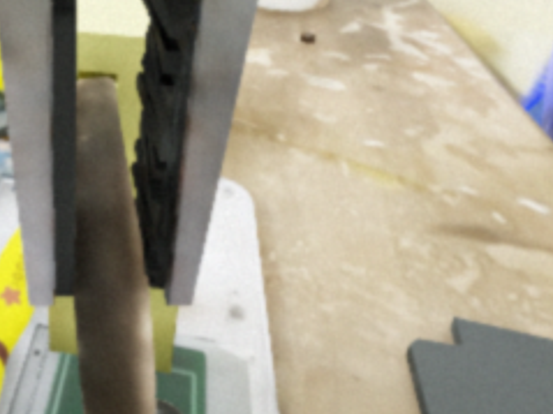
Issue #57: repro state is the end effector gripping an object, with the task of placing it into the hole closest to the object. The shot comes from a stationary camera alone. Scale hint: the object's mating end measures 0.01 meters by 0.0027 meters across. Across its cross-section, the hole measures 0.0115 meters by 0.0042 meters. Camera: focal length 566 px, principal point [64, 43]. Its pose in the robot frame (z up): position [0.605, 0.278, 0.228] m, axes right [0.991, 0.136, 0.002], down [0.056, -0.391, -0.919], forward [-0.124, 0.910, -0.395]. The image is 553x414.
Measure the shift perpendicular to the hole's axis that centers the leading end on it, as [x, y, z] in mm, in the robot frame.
[-0.7, 0.1, -1.6]
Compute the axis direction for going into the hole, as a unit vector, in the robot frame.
[0.09, 1.00, 0.00]
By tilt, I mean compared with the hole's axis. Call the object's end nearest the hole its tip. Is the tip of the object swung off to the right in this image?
No.
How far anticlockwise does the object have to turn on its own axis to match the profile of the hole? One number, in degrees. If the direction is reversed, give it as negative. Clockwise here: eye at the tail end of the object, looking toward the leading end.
-5.0
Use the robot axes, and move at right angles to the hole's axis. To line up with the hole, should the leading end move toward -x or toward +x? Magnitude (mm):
-x, 0.7 mm
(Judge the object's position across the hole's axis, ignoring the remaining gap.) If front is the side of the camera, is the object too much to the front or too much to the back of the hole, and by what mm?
Too much to the front, 1.7 mm.
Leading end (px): [94, 81]
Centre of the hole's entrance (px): [94, 79]
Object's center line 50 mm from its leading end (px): [105, 223]
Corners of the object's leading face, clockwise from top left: [76, 78], [112, 76], [112, 84], [77, 86]
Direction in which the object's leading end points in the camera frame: [0.01, -0.43, 0.90]
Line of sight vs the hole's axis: 28.2°
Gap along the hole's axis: 4.4 mm
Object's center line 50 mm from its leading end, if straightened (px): [44, 208]
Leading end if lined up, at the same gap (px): [91, 86]
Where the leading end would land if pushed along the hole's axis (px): [97, 73]
